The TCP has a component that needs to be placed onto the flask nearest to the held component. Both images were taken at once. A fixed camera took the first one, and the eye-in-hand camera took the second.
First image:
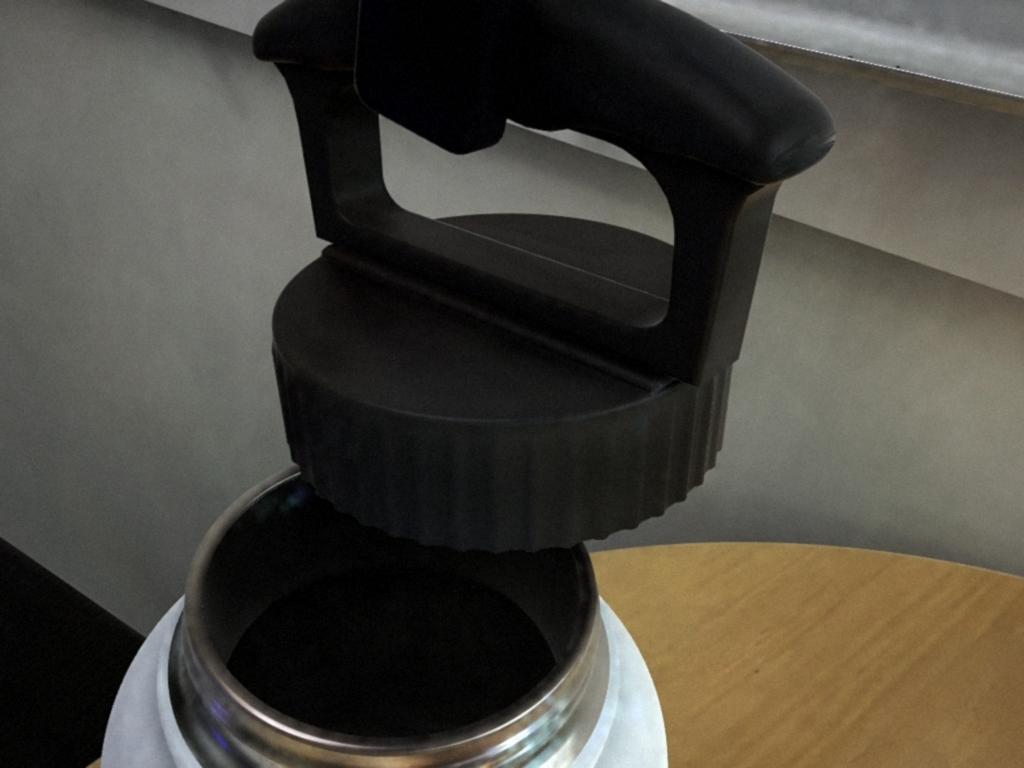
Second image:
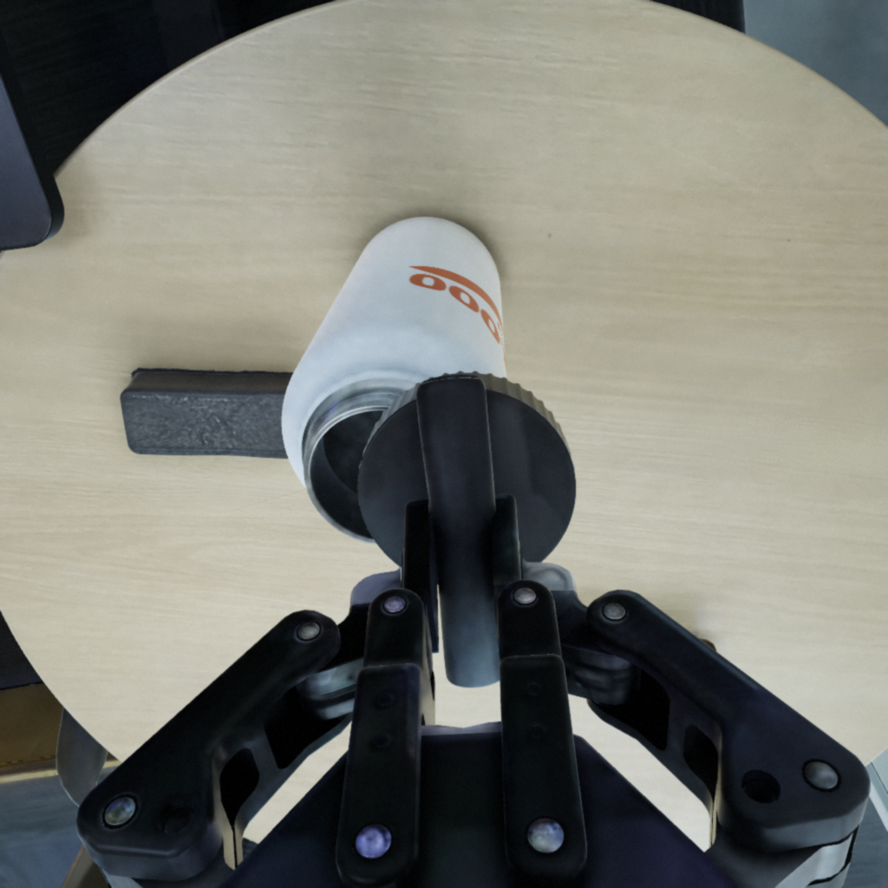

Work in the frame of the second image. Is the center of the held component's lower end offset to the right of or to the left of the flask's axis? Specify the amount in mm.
Right, 27.7 mm
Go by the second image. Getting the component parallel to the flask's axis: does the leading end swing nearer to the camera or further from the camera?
Nearer
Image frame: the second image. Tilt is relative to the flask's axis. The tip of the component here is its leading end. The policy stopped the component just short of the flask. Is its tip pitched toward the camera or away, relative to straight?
Its tip is pitched away from the camera.
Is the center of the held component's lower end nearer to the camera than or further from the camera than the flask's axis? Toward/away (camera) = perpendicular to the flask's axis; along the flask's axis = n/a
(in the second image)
Nearer
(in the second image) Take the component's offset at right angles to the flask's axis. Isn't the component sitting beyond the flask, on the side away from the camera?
No
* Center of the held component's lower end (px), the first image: [505, 413]
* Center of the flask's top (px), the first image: [394, 573]
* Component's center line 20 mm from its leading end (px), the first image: [504, 300]
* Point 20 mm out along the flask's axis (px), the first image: [396, 467]
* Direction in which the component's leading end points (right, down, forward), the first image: [0.01, 0.86, 0.52]
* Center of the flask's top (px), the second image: [384, 478]
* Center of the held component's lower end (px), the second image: [467, 469]
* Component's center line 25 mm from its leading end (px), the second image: [466, 500]
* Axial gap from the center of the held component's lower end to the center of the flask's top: 9.0 mm
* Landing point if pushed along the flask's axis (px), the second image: [467, 456]
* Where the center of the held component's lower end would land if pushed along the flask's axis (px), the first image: [501, 456]
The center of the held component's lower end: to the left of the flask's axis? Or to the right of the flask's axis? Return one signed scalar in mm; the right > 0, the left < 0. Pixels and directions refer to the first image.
15.1
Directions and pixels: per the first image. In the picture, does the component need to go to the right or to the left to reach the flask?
It needs to go to the left.
